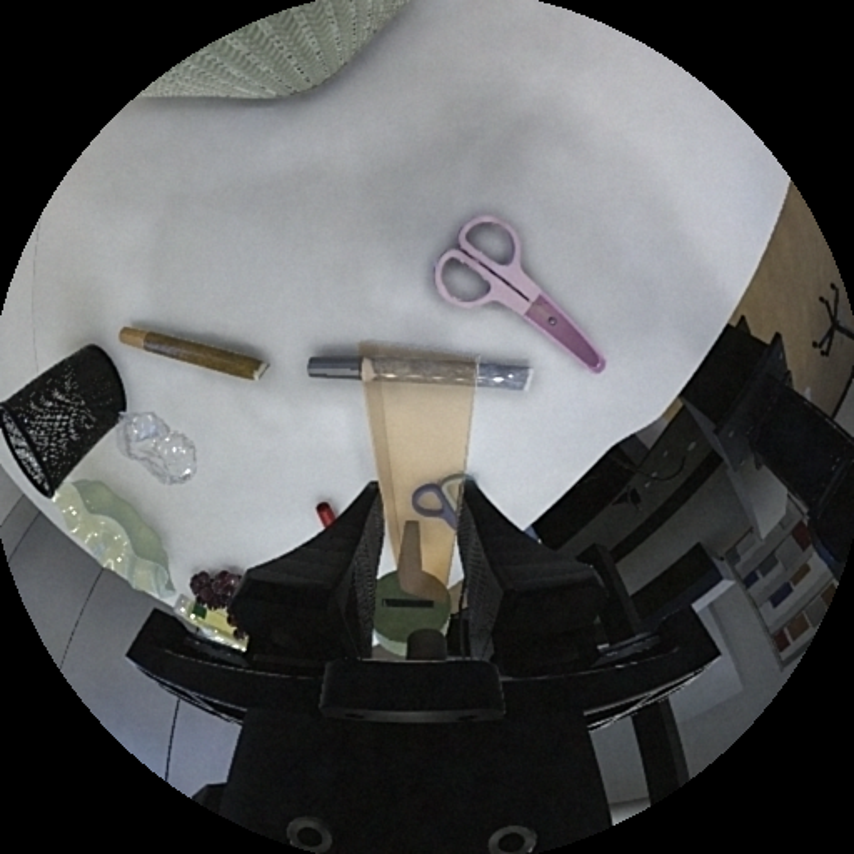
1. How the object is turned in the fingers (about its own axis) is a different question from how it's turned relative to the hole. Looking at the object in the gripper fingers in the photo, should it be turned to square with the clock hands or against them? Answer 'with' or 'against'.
against
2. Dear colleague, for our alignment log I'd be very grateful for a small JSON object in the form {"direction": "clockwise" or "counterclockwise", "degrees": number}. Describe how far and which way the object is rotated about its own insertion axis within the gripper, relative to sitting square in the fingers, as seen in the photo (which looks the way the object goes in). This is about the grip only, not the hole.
{"direction": "clockwise", "degrees": 19}
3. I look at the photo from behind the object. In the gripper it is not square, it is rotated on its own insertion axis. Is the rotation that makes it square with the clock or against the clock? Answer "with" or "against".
against
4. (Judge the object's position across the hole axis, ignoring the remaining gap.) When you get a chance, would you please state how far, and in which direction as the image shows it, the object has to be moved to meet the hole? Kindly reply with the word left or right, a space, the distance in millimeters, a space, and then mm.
left 10 mm
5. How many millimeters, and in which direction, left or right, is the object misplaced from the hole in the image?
10 mm, right
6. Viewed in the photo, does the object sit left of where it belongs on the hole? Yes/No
No
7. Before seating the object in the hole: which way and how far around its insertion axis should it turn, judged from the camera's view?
counterclockwise 18°
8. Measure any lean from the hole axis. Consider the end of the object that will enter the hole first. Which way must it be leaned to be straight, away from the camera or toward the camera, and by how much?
Toward the camera, 7°
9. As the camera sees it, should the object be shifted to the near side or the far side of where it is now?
the far side
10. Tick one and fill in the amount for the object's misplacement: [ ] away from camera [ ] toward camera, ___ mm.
Toward camera, 4 mm
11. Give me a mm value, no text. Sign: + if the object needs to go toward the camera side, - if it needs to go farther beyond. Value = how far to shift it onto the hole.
-4
